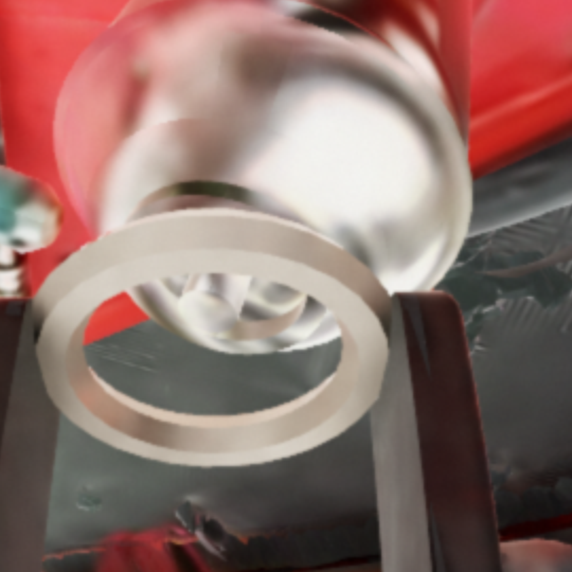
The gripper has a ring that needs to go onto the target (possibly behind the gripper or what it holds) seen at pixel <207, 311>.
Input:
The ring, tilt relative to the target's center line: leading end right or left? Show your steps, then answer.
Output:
Leading end at [213, 336]
10 mm back along its center line: [211, 409]
If it were straight, that would be at [186, 406]
The difference has a component of 24.0 px right
At about 9.55 px/mm, that's 24.0 / 9.55 = 2.5 mm
Its tail end leans asin(2.5 / 10) = 14° that way, so its leading end points left
Final answer: Left
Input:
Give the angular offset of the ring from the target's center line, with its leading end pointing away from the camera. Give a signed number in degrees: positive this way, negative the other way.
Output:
4
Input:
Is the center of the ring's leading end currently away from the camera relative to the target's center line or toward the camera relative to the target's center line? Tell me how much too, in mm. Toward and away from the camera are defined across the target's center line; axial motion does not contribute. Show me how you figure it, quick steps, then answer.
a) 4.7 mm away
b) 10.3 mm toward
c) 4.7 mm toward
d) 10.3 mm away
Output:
Leading end at [213, 336], target at [207, 311]
Gap along the axis ≈ 11.5 mm
Pushed straight on, it lands at [238, 265]
Its miss has a component of 53.7 px toward the camera
Scale that way ≈ 5.23 px/mm
Offset = 53.7 / 5.23 = 10.3 mm
Final answer: b
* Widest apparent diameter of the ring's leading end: 354 px
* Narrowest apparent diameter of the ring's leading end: 231 px
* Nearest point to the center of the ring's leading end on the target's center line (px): [181, 379]
